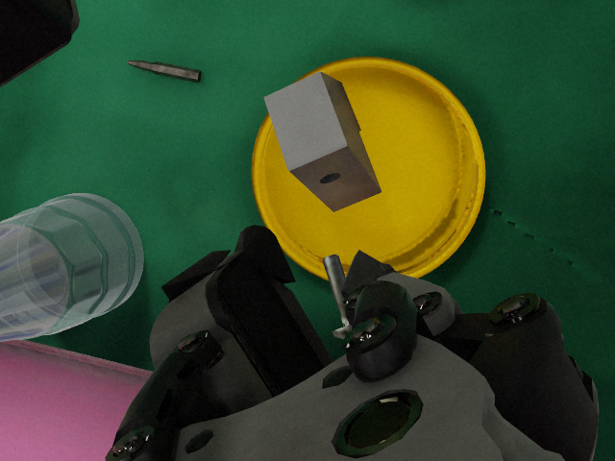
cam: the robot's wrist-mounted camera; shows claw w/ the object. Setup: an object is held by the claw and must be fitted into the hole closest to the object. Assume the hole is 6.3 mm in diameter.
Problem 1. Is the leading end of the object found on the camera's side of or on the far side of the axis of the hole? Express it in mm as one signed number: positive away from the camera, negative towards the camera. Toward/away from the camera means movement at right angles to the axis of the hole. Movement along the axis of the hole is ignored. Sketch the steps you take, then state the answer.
Leading end at x=329, y=256, hole at x=330, y=178
Gap along the axis ≈ 23.1 mm
Pushed straight in, it lands at x=304, y=183
Its miss has a component of 3.3 px towards the camera
Scale that way ≈ 1.29 px/mm
Offset = 3.3 / 1.29 = 2.6 mm
Answer: -2.6
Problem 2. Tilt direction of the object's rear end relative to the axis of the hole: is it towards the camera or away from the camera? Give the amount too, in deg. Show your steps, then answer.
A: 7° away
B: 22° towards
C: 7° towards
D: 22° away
Leading end at x=329, y=256
10 mm back along its center line: x=341, y=290
If it were straight, that would be at x=341, y=289
The difference has a component of 1.0 px away from the camera
At about 0.8 px/mm, that's 1.0 / 0.8 = 1.2 mm
Its rear end leans asin(1.2 / 10) = 7° that way, so its leading end points towards the camera
Answer: A
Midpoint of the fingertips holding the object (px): x=340, y=295
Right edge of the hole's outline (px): x=340, y=174
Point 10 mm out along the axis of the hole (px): x=340, y=208
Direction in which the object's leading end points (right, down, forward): [-0.31, -0.93, 0.19]
